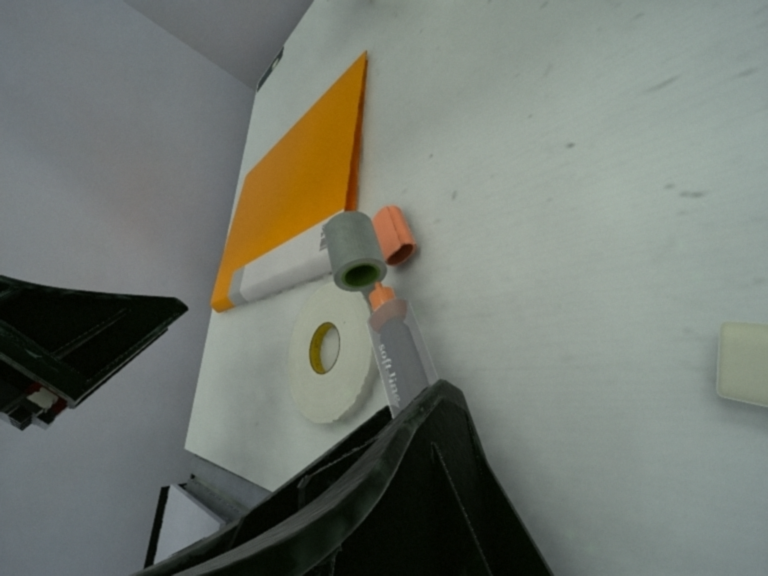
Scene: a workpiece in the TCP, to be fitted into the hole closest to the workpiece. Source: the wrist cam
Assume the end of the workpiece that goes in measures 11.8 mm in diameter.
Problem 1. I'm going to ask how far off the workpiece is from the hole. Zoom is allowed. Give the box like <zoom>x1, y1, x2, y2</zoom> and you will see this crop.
<zoom>310, 250, 420, 360</zoom>
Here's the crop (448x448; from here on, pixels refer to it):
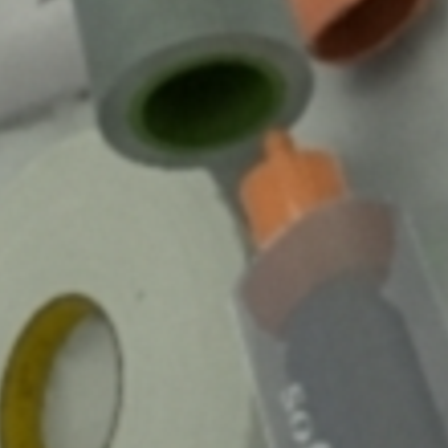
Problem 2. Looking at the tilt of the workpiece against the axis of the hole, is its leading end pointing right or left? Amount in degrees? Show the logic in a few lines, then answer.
Leading end at (274, 132)
30 mm back along its center line: (348, 360)
If it were straight, that would be at (342, 358)
The difference has a component of 5.9 px right
At about 9.48 px/mm, that's 5.9 / 9.48 = 0.6 mm
Its tail end leans asin(0.6 / 30) = 1° that way, so its leading end points left
=> Left, 1°
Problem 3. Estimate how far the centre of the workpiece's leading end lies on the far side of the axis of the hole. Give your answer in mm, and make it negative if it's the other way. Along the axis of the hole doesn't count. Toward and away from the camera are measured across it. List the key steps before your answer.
Leading end at (274, 132), hole at (208, 105)
Gap along the axis ≈ 4.6 mm
Pushed straight in, it lands at (265, 101)
Its miss has a component of 11.3 px farther from the camera
Scale that way ≈ 4.92 px/mm
Offset = 11.3 / 4.92 = 2.3 mm
=> 2.3
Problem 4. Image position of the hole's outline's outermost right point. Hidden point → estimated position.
(274, 87)
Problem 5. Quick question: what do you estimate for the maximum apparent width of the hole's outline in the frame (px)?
137 px
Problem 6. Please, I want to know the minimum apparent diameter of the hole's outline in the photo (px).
81 px
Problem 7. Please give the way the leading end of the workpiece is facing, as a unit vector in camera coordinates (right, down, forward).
[-0.27, -0.81, 0.51]
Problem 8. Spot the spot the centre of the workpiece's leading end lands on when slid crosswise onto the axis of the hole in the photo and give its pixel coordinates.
(216, 136)
